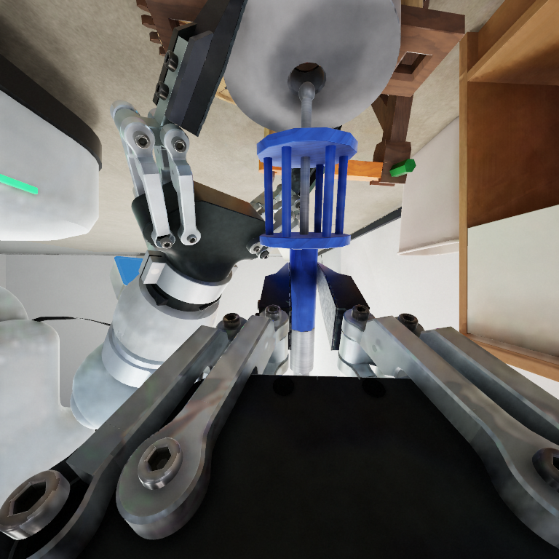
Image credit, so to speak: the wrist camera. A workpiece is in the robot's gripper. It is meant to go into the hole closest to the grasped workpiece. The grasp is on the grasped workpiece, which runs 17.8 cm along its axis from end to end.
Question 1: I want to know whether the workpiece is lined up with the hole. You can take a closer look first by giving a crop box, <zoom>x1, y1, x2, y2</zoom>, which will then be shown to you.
<zoom>230, 30, 360, 160</zoom>
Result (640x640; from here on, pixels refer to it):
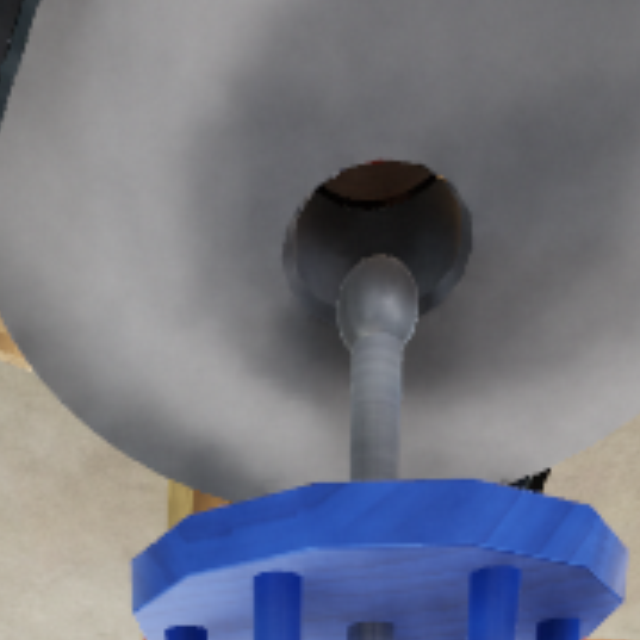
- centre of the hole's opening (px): (376, 252)
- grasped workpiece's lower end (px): (378, 260)
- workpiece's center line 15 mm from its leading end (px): (374, 439)
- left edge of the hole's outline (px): (288, 261)
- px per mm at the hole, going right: 10.2
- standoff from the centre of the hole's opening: 2.5 mm
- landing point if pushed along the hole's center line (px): (378, 234)
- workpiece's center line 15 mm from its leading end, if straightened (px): (377, 415)

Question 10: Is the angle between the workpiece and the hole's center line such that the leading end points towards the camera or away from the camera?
towards

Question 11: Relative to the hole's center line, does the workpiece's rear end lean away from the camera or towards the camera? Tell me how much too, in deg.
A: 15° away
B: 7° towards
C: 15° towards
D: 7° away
A

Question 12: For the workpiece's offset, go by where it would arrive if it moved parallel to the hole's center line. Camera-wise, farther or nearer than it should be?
Nearer

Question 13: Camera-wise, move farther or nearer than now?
Farther

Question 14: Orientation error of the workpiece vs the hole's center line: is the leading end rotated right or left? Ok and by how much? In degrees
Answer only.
1° right
